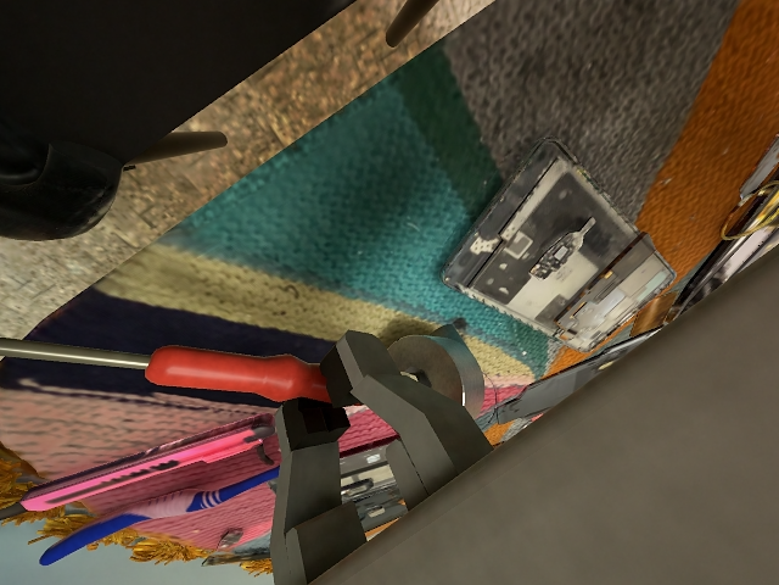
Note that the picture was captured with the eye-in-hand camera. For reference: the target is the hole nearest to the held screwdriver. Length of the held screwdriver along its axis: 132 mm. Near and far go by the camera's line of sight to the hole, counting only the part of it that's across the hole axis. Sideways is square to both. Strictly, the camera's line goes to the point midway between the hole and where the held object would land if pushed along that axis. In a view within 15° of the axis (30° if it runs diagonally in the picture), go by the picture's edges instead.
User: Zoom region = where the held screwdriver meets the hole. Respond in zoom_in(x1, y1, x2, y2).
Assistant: zoom_in(340, 330, 470, 460)
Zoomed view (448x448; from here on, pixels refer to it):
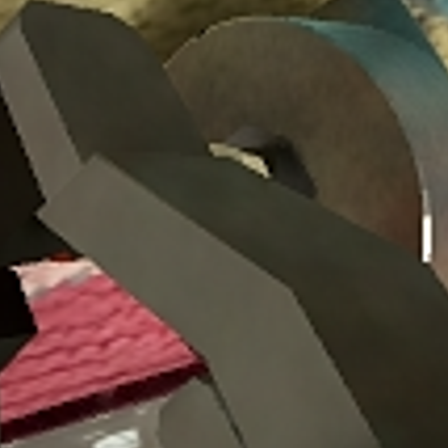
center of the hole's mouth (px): (257, 196)
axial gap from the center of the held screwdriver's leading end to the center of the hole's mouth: 5.8 mm
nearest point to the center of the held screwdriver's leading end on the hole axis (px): (233, 201)
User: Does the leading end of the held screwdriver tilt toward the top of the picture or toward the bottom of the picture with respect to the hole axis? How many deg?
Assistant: down, 10°
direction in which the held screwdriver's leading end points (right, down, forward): [0.67, 0.33, 0.67]
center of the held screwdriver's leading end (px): (233, 209)
